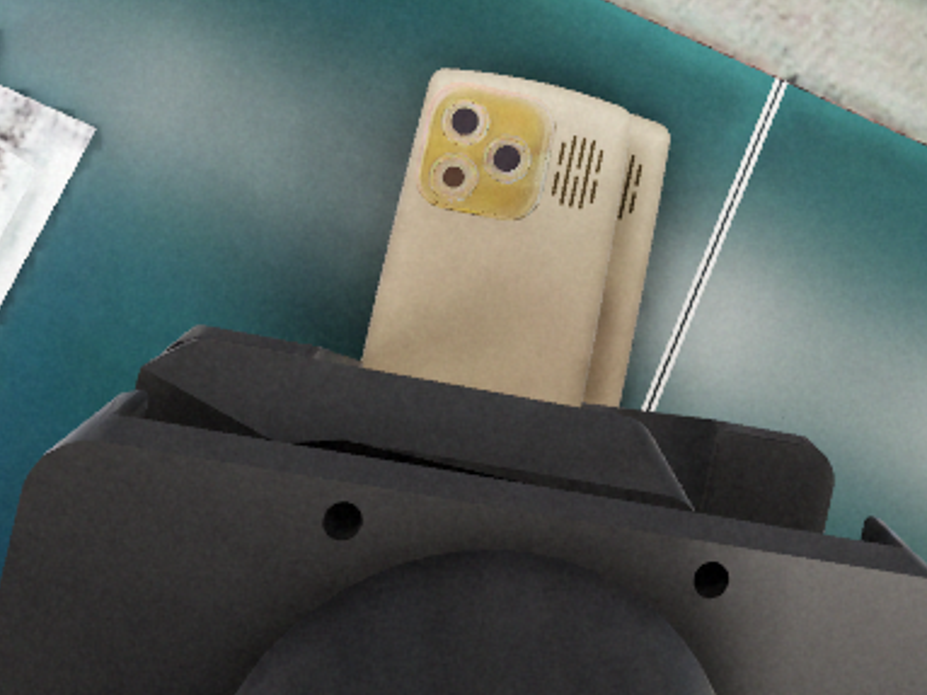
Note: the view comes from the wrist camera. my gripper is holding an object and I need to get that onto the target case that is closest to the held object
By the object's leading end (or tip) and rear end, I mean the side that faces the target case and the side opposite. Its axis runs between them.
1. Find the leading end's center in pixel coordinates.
(479, 349)
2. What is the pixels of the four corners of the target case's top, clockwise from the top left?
(484, 93), (660, 128), (565, 623), (383, 590)
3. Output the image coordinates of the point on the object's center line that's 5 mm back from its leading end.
(479, 356)
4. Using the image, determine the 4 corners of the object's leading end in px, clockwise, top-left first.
(425, 58), (640, 105), (532, 640), (308, 609)
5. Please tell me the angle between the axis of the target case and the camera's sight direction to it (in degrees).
17°
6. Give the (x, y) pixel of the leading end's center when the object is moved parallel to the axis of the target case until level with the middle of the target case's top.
(480, 345)
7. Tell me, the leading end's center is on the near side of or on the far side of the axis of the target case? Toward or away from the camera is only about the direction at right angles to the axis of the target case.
near side
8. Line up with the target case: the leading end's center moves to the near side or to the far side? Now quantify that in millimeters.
far side, 2.2 mm
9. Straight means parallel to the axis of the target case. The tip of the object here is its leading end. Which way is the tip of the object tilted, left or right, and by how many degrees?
Left, 4 degrees
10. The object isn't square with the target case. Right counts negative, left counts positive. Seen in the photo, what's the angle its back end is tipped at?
-4°
